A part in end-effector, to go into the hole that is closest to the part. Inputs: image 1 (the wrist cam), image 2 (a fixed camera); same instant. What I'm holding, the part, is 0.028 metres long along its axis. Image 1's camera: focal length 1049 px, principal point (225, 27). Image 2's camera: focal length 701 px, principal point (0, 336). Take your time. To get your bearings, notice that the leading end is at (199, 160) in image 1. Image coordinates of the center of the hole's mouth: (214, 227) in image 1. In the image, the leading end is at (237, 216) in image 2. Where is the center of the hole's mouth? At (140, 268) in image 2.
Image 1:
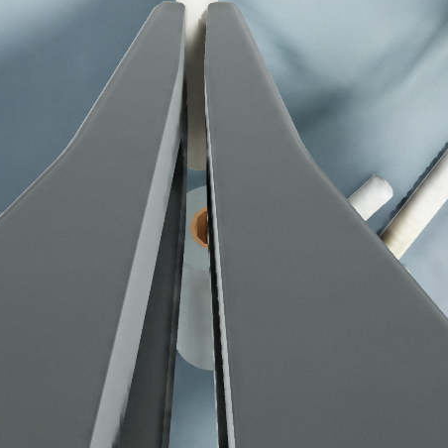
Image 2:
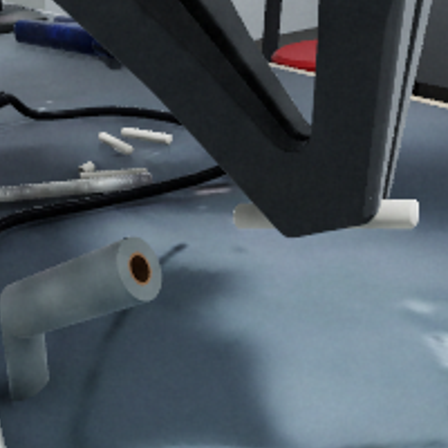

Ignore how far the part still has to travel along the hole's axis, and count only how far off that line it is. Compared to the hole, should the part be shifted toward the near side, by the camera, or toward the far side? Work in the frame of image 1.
Toward the far side, 3 mm.
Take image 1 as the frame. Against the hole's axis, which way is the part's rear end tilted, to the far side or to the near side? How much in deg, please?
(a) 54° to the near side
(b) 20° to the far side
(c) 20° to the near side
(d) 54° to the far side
b
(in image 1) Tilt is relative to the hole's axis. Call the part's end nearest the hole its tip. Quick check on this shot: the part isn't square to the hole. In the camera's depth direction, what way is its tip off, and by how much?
Toward the camera, 20°
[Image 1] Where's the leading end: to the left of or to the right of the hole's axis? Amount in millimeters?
2 mm left
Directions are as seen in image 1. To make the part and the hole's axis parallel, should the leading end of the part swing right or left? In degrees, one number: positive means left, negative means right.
1
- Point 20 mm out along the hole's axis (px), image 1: (216, 153)
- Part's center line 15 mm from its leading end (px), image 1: (197, 59)
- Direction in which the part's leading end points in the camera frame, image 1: [0.00, 0.84, 0.54]
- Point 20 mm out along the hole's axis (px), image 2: (225, 238)
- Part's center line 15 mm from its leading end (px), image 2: (326, 215)
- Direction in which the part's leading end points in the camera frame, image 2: [-0.75, -0.10, 0.66]
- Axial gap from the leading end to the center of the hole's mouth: 23 mm
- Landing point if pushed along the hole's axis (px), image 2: (139, 252)
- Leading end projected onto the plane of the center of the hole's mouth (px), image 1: (200, 244)
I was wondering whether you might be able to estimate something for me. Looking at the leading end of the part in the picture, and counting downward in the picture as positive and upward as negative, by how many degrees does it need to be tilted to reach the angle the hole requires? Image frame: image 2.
+19°
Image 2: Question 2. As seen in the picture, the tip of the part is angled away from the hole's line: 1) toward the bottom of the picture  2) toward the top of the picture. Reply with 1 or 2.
2
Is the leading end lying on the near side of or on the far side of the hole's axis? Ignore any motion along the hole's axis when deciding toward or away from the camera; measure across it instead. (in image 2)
Far side
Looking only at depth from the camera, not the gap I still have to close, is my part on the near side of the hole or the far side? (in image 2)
It's on the far side.
